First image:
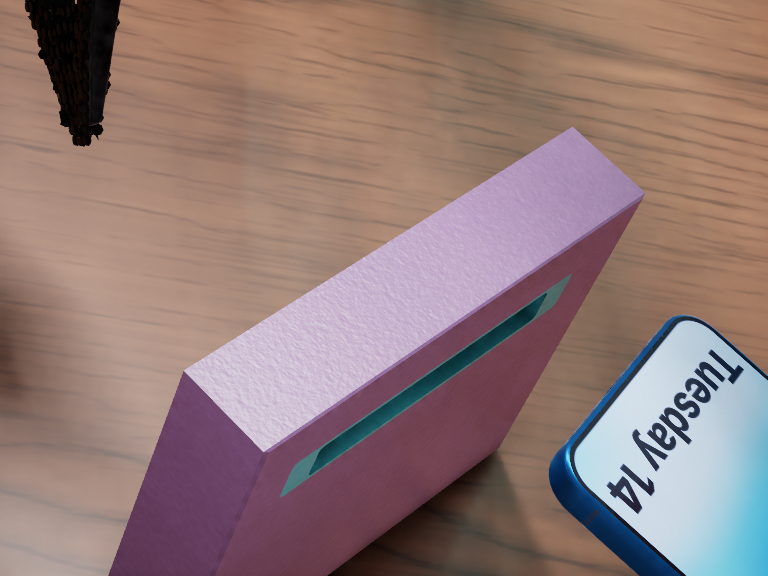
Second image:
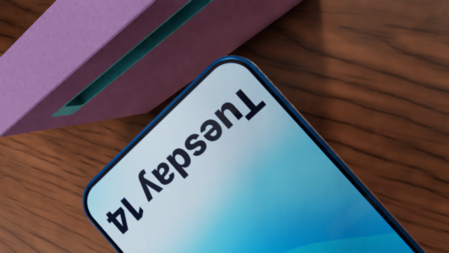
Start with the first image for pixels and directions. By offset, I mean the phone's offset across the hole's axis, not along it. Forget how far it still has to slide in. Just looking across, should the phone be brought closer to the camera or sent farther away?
farther away
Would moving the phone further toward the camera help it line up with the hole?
No
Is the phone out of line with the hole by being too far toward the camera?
Yes
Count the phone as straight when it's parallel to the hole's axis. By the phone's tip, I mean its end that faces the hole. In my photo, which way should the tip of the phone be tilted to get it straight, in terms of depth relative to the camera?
Away from the camera
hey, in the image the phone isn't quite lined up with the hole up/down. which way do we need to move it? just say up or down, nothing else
down
